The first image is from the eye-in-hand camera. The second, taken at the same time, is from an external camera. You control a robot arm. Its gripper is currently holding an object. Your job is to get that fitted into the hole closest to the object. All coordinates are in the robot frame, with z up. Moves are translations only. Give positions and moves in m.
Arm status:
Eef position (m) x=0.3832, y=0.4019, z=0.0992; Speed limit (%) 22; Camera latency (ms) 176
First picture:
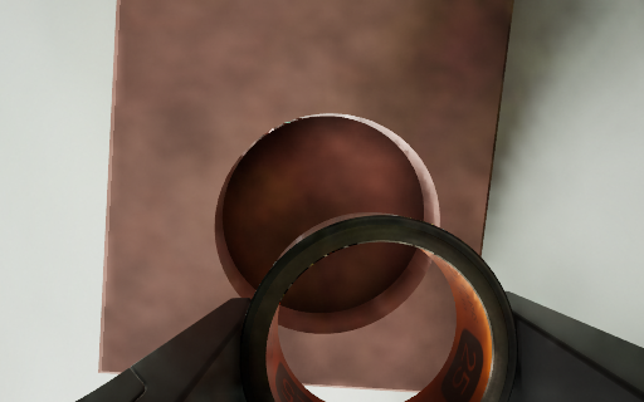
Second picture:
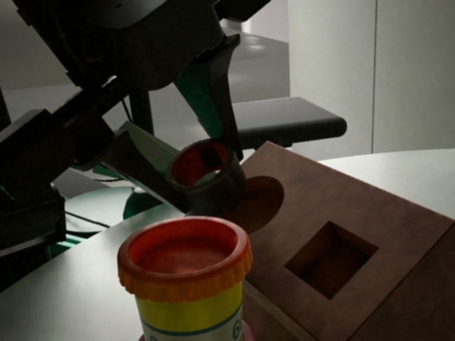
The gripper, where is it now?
x=0.3832, y=0.4019, z=0.0992
